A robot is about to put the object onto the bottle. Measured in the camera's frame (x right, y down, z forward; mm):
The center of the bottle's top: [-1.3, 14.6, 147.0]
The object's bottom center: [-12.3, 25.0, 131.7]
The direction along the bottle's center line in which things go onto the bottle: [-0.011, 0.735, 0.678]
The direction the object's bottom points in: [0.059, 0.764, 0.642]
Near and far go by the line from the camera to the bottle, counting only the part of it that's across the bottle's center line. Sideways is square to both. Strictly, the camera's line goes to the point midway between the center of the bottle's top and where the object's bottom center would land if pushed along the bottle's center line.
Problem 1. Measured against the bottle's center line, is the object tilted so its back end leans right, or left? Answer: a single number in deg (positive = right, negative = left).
-4

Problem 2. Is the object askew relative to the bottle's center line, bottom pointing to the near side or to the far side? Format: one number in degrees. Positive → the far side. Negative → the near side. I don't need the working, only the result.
-3

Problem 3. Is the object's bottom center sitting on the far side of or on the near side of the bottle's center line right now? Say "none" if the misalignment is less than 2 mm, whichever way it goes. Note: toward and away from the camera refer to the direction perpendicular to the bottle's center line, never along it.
near side

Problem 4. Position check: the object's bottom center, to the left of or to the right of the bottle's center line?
left
